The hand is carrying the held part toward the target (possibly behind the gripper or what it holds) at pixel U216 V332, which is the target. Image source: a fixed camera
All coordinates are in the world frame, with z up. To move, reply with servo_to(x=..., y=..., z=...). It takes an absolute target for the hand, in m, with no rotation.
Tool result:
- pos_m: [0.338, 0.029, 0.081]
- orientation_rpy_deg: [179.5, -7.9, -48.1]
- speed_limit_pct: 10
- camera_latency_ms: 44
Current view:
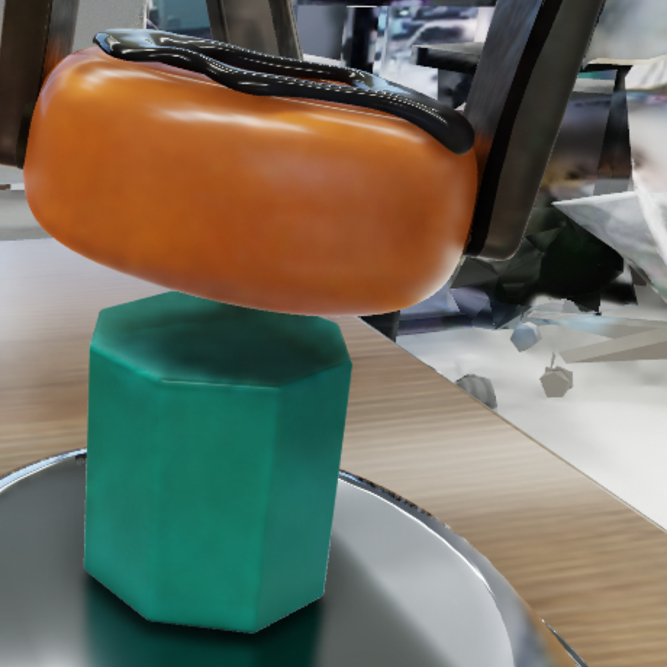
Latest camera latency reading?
44 ms

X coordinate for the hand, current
0.338
